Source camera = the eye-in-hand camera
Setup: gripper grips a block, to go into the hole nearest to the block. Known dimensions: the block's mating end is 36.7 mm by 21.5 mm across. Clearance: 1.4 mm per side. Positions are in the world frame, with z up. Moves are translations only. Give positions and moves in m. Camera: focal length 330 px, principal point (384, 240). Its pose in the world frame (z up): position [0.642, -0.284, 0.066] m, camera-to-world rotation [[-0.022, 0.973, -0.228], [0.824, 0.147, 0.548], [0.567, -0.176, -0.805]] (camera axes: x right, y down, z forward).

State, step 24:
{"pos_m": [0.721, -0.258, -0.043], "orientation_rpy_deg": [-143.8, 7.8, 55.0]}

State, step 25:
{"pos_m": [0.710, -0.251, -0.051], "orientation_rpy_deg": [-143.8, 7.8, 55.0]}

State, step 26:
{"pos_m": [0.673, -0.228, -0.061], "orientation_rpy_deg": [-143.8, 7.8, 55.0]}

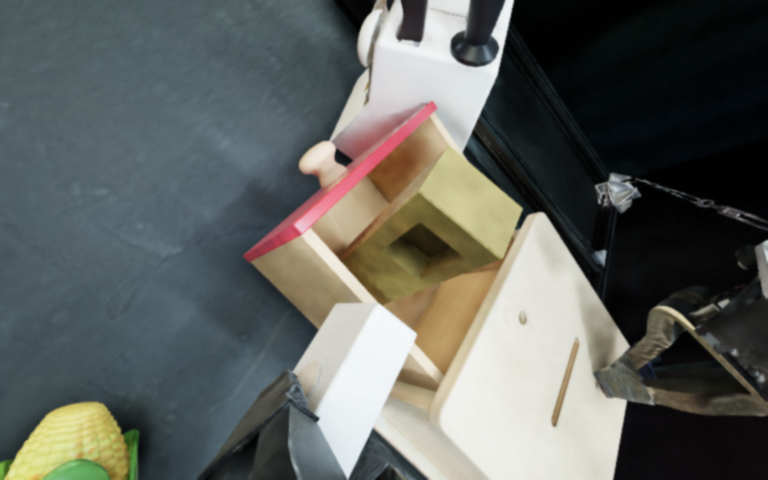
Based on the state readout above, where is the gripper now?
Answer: [0.673, -0.228, -0.061]

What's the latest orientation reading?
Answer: [-143.8, 7.8, 55.0]

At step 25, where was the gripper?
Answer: [0.710, -0.251, -0.051]
